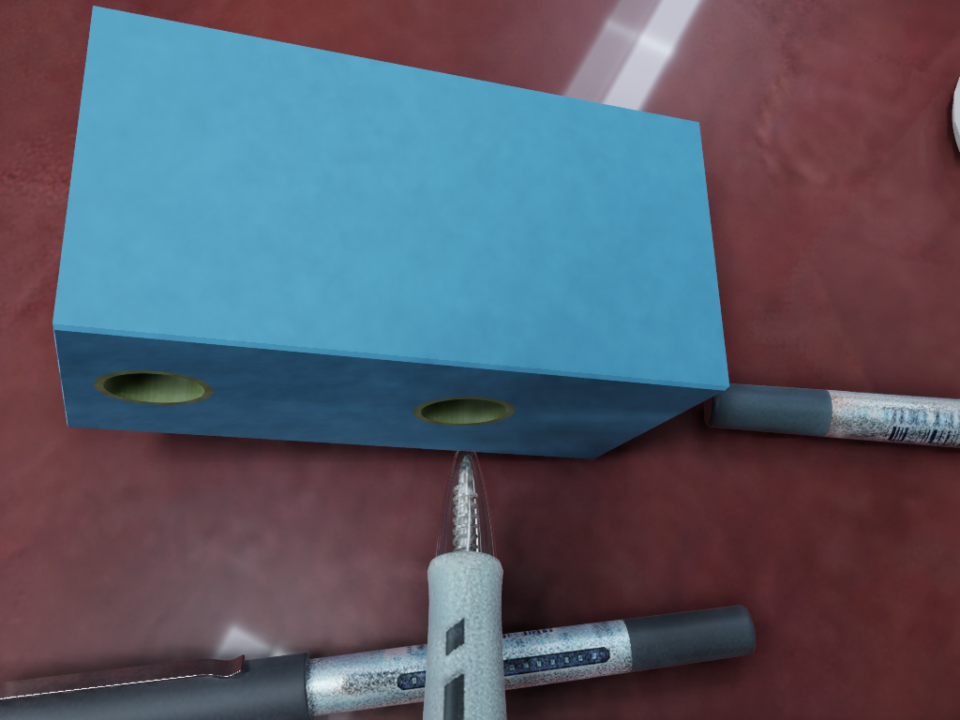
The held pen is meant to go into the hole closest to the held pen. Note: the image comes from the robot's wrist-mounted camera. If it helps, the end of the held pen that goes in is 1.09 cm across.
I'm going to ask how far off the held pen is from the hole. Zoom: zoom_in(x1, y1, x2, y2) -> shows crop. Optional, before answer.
zoom_in(290, 260, 750, 720)
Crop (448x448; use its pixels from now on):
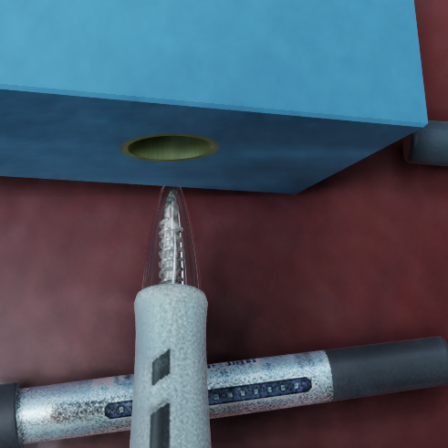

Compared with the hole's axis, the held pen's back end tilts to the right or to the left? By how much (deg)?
left, 1.1 degrees

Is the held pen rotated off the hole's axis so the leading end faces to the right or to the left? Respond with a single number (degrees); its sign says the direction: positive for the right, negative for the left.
1.1

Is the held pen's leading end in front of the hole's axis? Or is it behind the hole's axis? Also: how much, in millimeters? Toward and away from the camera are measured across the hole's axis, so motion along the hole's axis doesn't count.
in front, 5 mm

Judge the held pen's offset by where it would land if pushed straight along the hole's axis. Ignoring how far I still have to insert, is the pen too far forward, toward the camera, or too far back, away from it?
It's too far forward.

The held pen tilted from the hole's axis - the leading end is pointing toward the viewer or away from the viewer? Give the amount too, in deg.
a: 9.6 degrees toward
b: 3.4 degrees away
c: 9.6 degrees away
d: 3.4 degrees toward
c

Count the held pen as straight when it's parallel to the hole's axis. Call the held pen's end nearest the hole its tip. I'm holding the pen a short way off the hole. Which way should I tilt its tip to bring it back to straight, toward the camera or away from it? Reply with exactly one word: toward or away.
toward
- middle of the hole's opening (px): (169, 148)
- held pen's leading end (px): (171, 186)
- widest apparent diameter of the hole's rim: 84 px
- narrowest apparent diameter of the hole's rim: 24 px
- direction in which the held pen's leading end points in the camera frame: [-0.01, -0.88, 0.48]
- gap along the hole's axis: 8 mm
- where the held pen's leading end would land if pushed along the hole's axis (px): (170, 138)
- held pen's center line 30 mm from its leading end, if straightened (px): (175, 386)
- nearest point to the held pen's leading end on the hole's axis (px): (170, 194)
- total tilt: 9.7 degrees
